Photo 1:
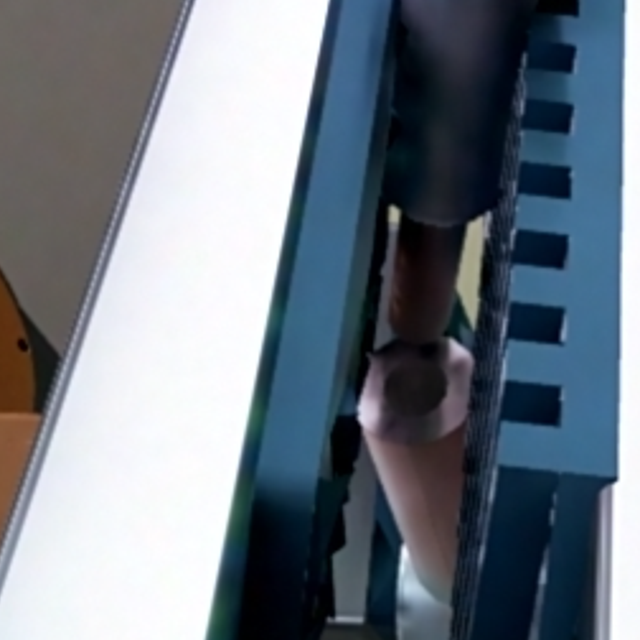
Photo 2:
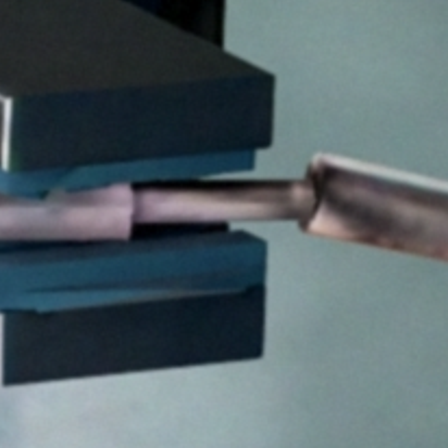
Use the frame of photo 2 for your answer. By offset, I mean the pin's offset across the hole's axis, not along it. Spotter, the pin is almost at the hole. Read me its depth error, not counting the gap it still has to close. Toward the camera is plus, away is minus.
+3.6 mm
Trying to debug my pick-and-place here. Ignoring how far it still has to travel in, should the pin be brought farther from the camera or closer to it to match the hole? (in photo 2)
Farther
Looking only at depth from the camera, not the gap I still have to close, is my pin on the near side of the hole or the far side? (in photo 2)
It's on the near side.
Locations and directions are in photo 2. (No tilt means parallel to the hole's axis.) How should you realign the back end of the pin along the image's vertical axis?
Tilt it up
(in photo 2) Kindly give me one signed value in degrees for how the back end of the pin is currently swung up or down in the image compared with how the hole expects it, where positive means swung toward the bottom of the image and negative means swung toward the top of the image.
+11°
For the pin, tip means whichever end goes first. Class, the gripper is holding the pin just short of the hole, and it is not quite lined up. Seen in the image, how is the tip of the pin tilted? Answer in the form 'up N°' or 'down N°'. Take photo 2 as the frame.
up 11°
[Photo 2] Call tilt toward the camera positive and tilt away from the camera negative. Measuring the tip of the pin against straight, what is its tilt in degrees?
+3°
